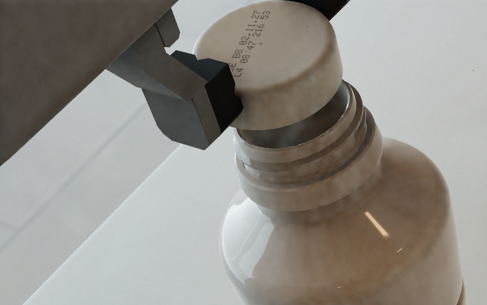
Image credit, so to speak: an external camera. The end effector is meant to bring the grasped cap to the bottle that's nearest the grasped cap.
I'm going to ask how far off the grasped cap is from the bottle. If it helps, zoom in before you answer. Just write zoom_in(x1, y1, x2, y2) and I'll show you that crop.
zoom_in(140, 0, 390, 250)
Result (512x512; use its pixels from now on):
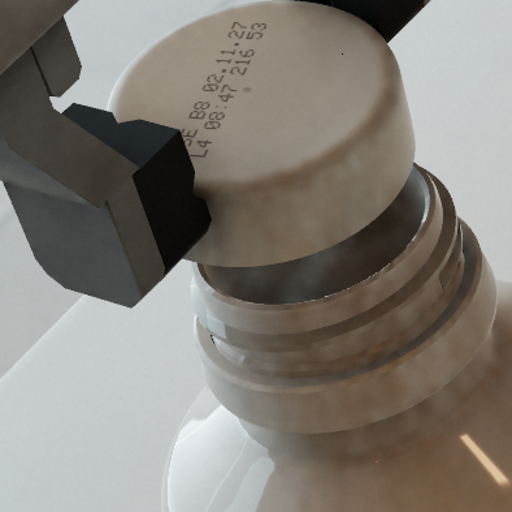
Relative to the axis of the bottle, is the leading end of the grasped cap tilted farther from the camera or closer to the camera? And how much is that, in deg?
7° farther
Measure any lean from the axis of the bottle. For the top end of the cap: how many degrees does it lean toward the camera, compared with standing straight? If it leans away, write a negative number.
+7°
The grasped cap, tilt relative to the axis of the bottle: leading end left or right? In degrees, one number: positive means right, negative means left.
-5
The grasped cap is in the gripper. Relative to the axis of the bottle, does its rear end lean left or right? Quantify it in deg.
5° right
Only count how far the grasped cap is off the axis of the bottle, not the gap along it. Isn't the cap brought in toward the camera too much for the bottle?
No
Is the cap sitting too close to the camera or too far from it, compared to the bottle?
Too far
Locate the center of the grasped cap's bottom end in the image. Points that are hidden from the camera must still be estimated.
(267, 165)
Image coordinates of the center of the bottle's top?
(311, 225)
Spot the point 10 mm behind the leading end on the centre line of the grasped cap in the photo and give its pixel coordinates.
(253, 106)
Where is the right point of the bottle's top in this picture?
(434, 179)
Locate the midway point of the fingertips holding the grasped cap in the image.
(256, 143)
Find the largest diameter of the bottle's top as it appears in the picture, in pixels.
261
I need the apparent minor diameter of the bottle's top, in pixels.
150
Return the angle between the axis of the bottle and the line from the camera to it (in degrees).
55
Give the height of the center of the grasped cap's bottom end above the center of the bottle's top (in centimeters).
0.6
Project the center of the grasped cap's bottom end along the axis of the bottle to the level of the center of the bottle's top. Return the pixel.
(281, 202)
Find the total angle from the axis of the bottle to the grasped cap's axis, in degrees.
8
